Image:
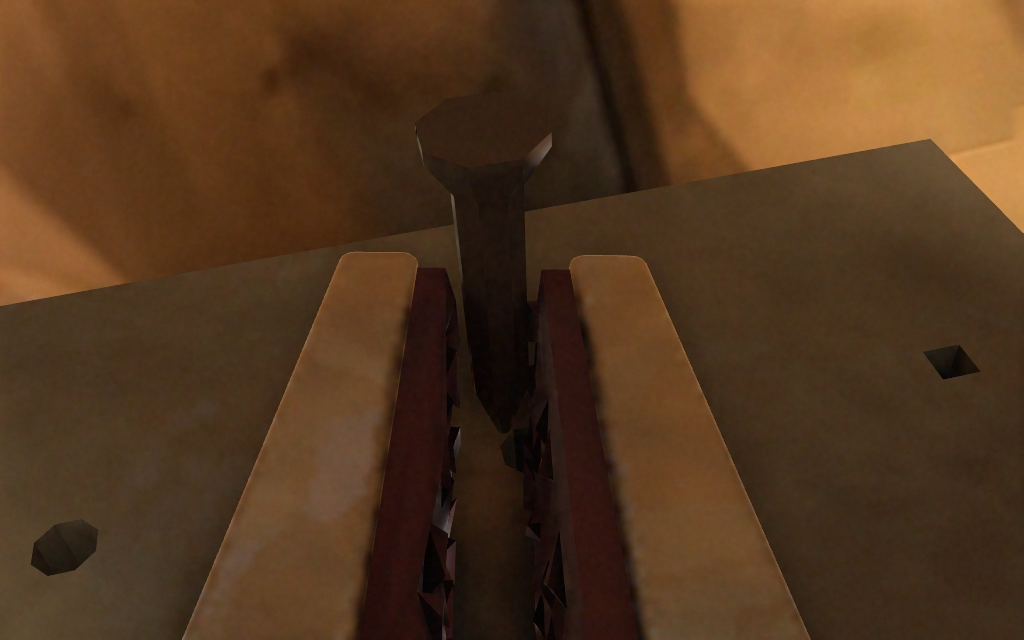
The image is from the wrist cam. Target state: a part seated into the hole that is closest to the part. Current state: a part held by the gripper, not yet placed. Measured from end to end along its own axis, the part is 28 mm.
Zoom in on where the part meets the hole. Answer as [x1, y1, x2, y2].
[320, 100, 750, 530]
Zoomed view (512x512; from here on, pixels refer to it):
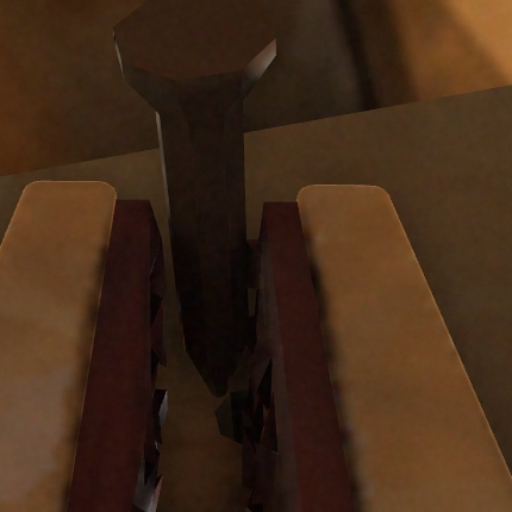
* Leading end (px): (218, 391)
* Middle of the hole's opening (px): (252, 415)
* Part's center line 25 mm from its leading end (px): (196, 76)
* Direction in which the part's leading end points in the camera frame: [0.04, 0.73, 0.68]
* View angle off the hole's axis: 40 degrees
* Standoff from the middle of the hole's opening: 3.6 mm
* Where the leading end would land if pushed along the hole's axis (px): (222, 426)
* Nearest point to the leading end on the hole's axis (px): (249, 381)

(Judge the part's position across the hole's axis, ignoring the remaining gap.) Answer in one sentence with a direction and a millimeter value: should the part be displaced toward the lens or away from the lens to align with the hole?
It should be displaced 0.7 mm away from the lens.

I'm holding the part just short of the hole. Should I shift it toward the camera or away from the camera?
I should shift it away from the camera.

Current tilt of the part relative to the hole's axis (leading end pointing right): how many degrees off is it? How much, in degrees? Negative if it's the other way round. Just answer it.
-1

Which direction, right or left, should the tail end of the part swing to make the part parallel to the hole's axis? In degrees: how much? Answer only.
Left, 1 degree
